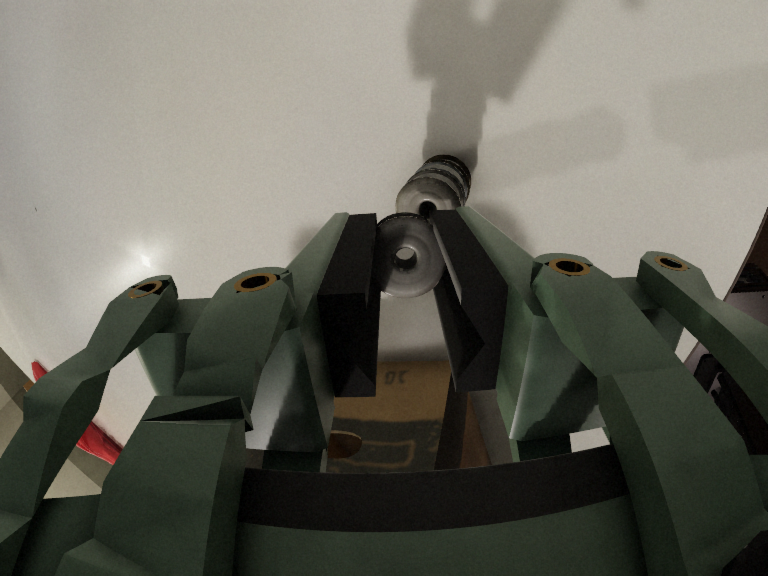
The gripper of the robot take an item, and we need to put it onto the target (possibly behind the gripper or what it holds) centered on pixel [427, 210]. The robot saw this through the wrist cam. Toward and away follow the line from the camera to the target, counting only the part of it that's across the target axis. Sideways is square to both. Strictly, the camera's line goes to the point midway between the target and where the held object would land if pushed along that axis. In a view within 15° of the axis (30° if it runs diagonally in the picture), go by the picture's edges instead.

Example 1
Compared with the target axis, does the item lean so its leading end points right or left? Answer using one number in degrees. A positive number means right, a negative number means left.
-7
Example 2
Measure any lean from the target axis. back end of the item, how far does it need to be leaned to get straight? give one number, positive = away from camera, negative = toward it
+20°
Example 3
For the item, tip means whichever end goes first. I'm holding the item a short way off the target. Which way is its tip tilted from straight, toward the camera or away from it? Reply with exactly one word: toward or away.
away
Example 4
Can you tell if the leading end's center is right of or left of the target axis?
left
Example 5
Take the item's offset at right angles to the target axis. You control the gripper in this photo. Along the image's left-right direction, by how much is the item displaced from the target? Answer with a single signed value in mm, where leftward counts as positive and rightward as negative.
+0.9 mm
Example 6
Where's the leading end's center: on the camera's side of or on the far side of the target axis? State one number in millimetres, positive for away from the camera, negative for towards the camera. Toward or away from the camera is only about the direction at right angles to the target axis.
6.6
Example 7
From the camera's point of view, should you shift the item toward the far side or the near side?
The near side
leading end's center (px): (404, 249)
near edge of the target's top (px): (442, 181)
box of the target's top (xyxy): [394, 177, 461, 241]
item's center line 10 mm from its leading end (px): (405, 257)
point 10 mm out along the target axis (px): (421, 221)
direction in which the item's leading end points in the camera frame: [0.03, -0.31, 0.95]
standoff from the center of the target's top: 18.4 mm
